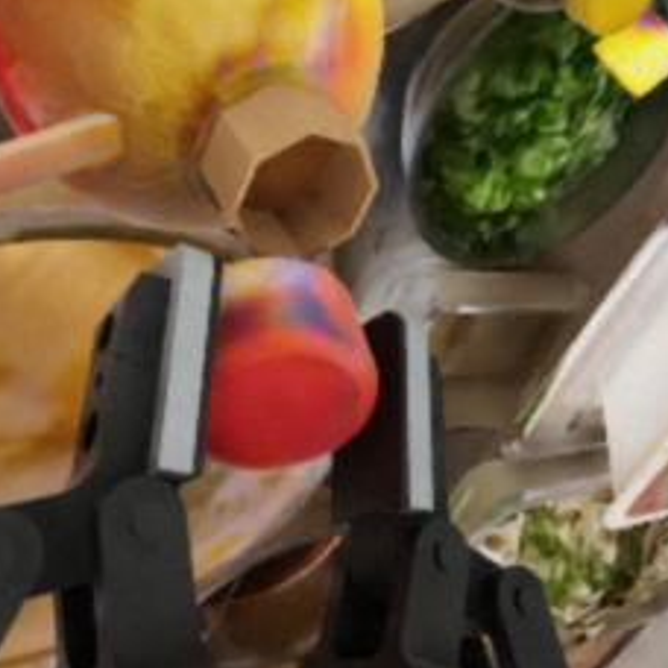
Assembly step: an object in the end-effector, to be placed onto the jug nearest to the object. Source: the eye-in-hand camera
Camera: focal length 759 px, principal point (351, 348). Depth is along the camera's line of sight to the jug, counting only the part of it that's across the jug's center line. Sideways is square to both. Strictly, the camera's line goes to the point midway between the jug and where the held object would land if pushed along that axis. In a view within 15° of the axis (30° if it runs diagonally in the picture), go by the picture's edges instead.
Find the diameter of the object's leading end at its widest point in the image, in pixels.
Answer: 187
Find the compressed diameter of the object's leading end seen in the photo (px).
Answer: 135
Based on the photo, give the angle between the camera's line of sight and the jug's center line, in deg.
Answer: 42
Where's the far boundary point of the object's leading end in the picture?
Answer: (298, 380)
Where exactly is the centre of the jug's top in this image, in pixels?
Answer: (307, 201)
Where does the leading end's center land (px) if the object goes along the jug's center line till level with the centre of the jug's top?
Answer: (246, 299)
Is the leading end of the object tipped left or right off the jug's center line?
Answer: right
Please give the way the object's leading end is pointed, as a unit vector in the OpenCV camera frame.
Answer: [-0.24, -0.69, 0.68]
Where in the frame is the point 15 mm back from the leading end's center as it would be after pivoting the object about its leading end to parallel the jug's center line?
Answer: (292, 381)
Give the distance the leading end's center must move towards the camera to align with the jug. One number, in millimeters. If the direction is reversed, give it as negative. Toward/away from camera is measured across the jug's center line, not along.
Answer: +13
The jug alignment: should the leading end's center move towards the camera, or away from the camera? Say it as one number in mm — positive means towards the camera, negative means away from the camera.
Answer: +13
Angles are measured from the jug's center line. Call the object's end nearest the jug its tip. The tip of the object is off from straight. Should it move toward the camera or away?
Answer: toward
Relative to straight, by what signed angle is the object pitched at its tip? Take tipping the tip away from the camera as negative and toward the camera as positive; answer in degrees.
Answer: -6°
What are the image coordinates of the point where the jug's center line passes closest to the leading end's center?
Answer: (326, 228)
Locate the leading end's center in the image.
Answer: (262, 327)
